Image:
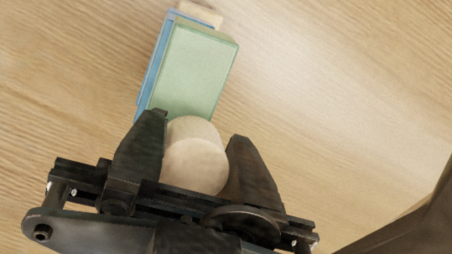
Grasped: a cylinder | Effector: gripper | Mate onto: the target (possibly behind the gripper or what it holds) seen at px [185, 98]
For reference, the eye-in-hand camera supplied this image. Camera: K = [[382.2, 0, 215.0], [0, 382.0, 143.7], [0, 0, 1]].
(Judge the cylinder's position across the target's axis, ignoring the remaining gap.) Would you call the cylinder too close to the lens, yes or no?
No
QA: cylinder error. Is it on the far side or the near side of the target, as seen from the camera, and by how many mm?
Far side, 23 mm
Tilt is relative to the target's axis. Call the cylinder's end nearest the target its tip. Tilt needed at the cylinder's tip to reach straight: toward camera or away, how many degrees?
Toward, 3°
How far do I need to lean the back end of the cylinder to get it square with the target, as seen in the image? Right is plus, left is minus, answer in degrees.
-2°
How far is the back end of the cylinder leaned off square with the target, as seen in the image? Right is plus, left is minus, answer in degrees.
2°
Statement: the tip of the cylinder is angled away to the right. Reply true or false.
false
